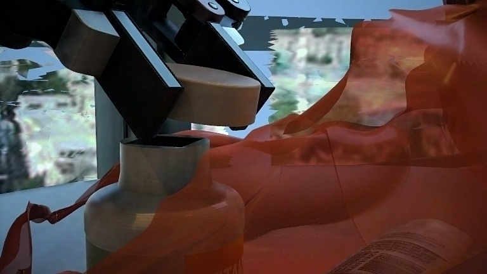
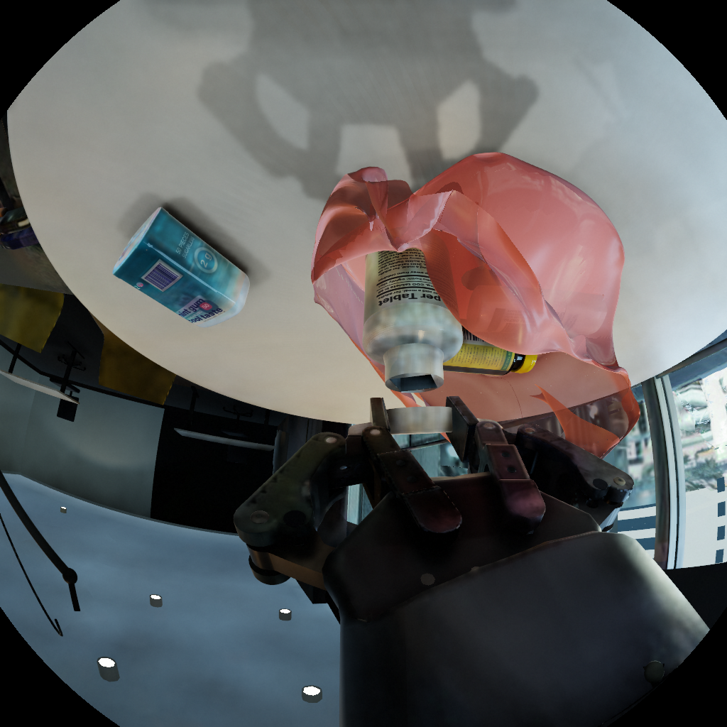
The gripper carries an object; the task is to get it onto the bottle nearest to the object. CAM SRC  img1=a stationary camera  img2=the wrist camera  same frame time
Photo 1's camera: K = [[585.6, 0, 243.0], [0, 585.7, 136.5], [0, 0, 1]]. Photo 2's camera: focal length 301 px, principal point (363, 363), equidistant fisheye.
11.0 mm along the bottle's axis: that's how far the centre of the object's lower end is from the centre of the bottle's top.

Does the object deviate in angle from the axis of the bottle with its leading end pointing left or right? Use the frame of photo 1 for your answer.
left
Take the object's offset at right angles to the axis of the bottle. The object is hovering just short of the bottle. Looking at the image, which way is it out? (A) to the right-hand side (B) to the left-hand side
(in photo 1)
A
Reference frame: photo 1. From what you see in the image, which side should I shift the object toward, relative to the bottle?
The left
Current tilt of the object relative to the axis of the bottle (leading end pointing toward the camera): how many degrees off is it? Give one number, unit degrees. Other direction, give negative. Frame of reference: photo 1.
-5
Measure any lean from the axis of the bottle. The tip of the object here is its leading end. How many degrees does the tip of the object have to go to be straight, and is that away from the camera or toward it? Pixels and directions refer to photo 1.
5°, toward the camera
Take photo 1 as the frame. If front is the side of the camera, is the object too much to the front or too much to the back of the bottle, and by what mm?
Too much to the front, 7.1 mm.
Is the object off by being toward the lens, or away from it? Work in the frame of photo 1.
Toward the lens, 7.1 mm.
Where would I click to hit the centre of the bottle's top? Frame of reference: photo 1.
(165, 140)
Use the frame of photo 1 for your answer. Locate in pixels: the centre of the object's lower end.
(196, 111)
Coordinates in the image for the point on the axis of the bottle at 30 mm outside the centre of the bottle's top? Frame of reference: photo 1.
(164, 53)
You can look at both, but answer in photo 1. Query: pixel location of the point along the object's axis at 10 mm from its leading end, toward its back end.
(201, 82)
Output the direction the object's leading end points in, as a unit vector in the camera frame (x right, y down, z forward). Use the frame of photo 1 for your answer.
[-0.16, 0.96, 0.22]
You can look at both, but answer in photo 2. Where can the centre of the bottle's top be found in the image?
(414, 383)
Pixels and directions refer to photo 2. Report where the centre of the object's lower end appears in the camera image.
(416, 410)
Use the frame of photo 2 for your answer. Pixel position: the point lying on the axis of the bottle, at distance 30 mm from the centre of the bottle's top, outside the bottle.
(416, 441)
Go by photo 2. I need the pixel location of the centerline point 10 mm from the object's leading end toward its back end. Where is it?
(416, 428)
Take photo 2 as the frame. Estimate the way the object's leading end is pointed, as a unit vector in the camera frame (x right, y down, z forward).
[-0.01, -0.97, 0.24]
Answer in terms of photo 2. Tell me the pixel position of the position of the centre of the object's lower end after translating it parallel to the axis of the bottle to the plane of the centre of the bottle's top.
(415, 391)
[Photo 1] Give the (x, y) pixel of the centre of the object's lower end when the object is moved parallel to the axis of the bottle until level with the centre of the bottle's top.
(196, 143)
